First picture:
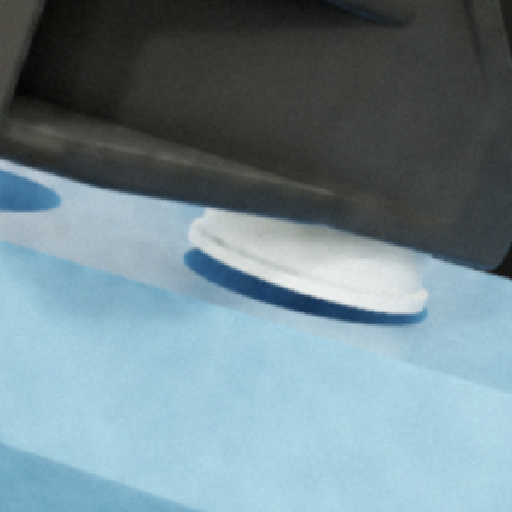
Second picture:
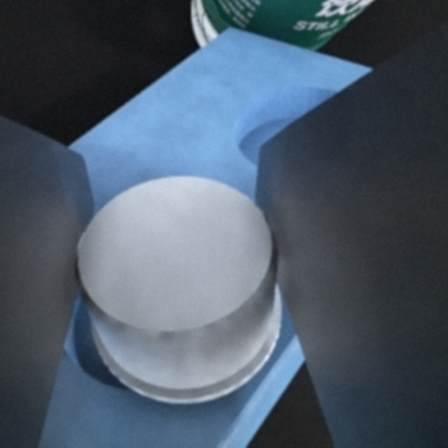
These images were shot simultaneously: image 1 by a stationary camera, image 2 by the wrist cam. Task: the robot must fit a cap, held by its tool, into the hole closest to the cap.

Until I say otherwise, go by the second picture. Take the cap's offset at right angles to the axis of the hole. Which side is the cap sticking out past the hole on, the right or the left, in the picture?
right
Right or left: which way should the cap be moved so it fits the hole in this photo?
left
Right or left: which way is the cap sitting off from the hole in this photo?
right
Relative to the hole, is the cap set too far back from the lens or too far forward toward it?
Too far forward toward the lens, 6.4 mm.
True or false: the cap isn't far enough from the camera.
True
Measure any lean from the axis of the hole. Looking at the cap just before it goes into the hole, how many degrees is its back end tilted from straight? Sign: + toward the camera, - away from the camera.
-4°
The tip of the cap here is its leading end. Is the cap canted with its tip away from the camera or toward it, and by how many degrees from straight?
Tip toward the camera, 4°
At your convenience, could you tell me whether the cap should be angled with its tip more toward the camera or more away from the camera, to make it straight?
Away
